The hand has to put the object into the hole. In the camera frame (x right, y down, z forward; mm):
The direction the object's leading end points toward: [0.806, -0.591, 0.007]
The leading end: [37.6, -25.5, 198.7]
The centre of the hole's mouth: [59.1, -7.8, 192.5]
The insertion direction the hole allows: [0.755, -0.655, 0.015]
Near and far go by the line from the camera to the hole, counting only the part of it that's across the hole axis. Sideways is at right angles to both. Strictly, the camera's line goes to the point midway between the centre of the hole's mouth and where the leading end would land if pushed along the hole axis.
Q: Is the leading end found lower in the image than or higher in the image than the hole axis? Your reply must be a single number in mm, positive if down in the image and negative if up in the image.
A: -28
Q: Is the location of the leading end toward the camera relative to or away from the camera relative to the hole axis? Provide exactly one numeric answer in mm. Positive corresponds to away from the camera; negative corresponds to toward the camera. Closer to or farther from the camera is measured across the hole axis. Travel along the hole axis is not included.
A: 4
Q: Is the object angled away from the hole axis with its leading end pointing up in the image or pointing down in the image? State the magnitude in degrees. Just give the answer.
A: Down, 5°
